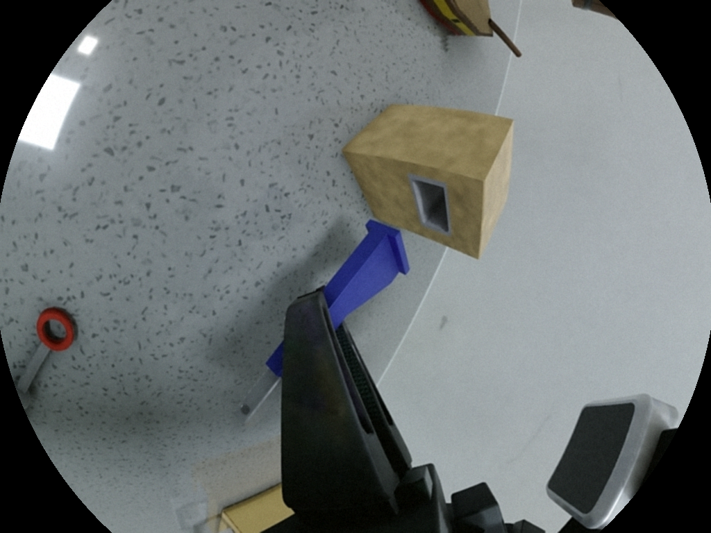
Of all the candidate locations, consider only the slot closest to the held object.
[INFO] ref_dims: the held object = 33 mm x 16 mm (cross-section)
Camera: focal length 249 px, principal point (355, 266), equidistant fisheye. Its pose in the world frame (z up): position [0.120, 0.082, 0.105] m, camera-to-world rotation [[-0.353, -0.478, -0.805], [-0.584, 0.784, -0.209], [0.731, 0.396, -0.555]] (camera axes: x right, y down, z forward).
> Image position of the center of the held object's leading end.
(392, 246)
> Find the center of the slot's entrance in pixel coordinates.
(431, 207)
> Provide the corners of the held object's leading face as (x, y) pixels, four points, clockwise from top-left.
(369, 218), (400, 230), (410, 271), (385, 258)
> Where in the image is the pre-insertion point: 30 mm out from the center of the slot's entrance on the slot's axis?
(400, 253)
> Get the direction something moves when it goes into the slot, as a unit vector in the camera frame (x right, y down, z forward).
[0.58, -0.78, 0.21]
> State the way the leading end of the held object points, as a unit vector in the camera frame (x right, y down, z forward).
[0.60, -0.76, 0.26]
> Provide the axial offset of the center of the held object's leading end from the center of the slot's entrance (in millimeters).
29 mm
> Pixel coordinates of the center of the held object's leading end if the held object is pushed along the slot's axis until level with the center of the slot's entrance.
(421, 204)
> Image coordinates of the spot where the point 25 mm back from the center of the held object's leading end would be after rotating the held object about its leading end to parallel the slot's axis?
(361, 289)
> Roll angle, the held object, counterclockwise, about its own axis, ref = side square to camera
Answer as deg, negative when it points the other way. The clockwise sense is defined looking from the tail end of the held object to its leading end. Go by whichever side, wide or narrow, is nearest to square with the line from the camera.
+29
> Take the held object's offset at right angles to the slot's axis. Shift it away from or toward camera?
Toward
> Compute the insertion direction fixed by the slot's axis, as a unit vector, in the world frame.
[0.00, -1.00, 0.00]
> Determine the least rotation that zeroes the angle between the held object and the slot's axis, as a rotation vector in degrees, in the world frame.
[-1, 0, 3]
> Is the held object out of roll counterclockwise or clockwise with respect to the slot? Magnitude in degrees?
clockwise, 2°
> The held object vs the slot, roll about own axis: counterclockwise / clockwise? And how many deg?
clockwise, 2°
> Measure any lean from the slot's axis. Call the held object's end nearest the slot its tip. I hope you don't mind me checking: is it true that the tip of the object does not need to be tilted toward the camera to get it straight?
No
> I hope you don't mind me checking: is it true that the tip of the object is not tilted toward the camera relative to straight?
Yes
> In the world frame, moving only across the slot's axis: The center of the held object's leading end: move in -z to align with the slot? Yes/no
no
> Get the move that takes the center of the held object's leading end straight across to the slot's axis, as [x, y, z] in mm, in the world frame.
[0.7, 0.0, 6.1]
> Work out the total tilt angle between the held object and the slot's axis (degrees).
3°
